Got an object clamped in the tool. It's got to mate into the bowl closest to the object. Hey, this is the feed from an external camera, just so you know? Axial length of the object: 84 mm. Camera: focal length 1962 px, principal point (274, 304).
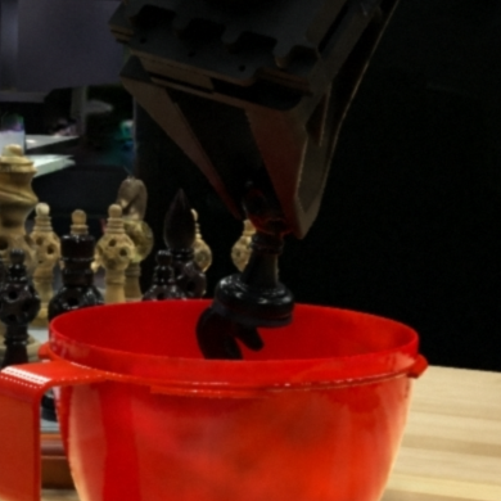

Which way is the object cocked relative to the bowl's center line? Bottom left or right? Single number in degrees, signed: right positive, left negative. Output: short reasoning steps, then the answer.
Bottom at (252, 312)
30 mm back along its center line: (267, 237)
If it were straight, that would be at (254, 233)
The difference has a component of 13.1 px right
At about 2.7 px/mm, that's 13.1 / 2.7 = 4.9 mm
Its top leans asin(4.9 / 30) = 9° that way, so its bottom points left
So: -9

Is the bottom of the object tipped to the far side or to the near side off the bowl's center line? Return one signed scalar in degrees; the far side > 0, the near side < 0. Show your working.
If it were straight, the object would be seen about 81° from end-on
It's seen about 70° from end-on
Its top leans 81 - 70 = 11° to the near side, so its bottom points to the far side
So: +11
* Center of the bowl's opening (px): (234, 328)
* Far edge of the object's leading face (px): (253, 299)
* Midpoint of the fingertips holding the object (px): (275, 215)
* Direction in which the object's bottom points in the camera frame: [-0.20, 0.92, 0.33]
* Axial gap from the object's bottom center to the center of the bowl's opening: 6.2 mm
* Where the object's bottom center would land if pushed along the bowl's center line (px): (251, 329)
